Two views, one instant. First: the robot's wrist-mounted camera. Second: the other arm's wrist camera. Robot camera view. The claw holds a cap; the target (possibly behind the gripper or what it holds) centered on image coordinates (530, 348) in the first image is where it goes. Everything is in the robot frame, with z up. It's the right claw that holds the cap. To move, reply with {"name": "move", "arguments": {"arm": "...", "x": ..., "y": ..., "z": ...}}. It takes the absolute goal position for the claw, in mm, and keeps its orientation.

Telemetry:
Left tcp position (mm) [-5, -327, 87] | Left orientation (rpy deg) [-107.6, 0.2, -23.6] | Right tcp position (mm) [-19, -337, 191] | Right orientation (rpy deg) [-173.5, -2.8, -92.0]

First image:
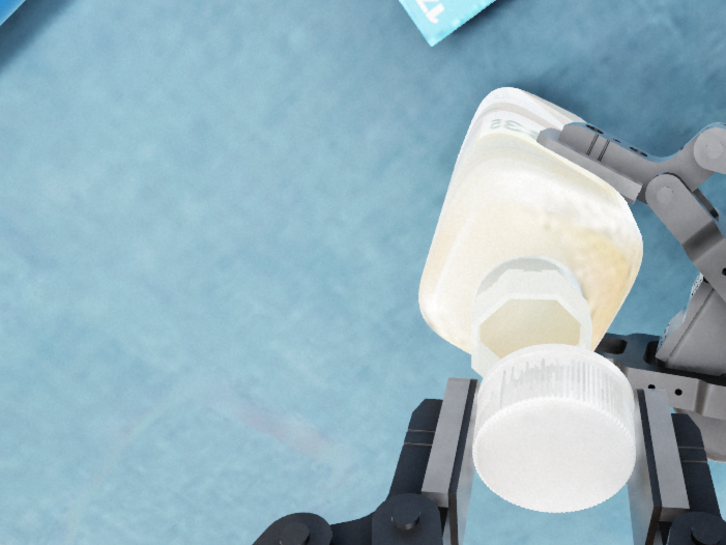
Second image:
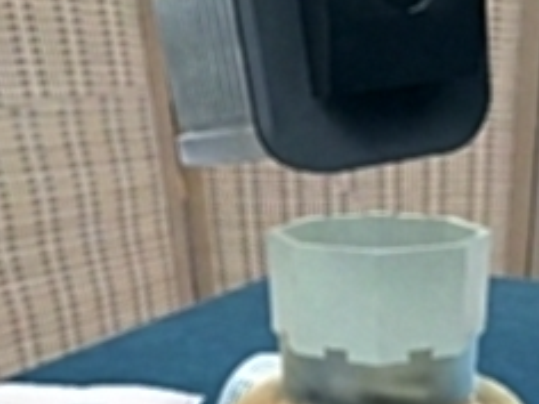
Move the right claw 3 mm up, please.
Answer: {"name": "move", "arguments": {"arm": "right", "x": -19, "y": -337, "z": 194}}
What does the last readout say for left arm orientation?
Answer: [-107.6, 0.2, -23.6]
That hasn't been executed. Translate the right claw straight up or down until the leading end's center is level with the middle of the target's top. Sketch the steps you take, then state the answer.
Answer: Now at [-19, -337, 191]
Move by [0, 0, -12]
x: -19 + 0 = -19
y: -337 + 0 = -337
z: 191 - 12 = 179
=> {"name": "move", "arguments": {"arm": "right", "x": -19, "y": -337, "z": 179}}
